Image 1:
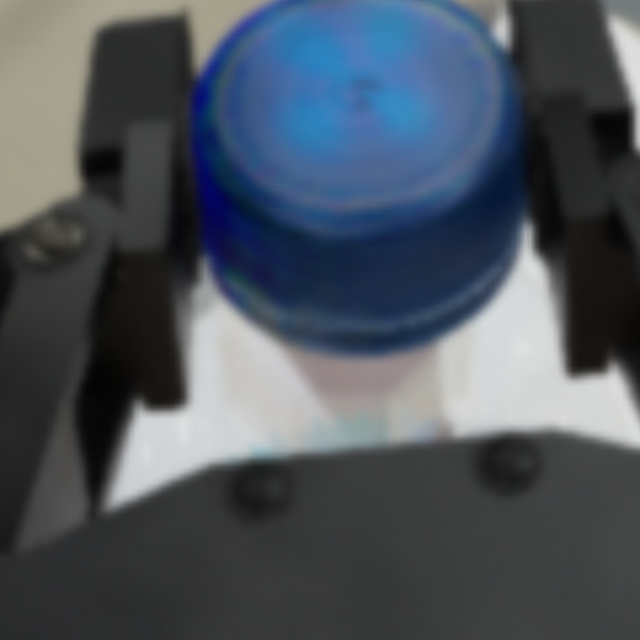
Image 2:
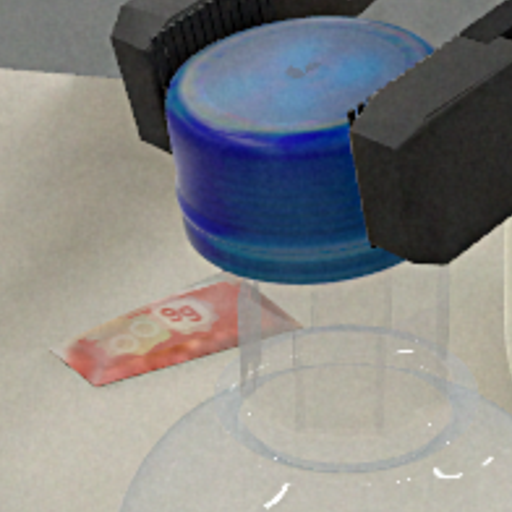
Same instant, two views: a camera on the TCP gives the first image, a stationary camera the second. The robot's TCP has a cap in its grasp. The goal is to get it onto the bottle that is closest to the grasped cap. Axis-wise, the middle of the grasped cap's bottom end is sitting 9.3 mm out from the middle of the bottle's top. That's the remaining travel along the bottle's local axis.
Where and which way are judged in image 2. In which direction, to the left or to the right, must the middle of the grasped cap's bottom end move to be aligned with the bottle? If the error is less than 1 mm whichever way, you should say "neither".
Right
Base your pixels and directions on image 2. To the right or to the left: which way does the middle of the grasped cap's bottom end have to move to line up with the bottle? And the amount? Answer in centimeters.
0.27 cm right
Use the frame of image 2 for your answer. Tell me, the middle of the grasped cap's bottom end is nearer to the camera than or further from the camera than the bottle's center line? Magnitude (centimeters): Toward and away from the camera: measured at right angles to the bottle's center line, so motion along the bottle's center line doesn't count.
0.03 cm further
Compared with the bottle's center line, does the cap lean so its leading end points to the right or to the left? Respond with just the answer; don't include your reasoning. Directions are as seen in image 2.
Right
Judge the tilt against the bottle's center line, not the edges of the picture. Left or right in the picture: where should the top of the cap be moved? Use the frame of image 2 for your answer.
Right
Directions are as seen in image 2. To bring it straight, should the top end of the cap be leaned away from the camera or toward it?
Lean it 5.1 degrees away from the camera.
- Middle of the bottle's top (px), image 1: (345, 286)
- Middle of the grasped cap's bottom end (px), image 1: (363, 216)
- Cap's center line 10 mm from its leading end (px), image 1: (359, 144)
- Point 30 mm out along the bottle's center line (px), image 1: (336, 105)
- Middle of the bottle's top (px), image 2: (344, 282)
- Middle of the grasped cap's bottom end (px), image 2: (320, 209)
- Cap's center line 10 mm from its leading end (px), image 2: (311, 131)
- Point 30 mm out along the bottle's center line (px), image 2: (343, 35)
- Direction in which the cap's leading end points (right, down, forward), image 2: [0.09, 0.78, 0.62]
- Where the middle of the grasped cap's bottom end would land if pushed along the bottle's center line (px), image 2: (322, 281)
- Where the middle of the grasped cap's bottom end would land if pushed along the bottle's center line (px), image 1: (364, 268)
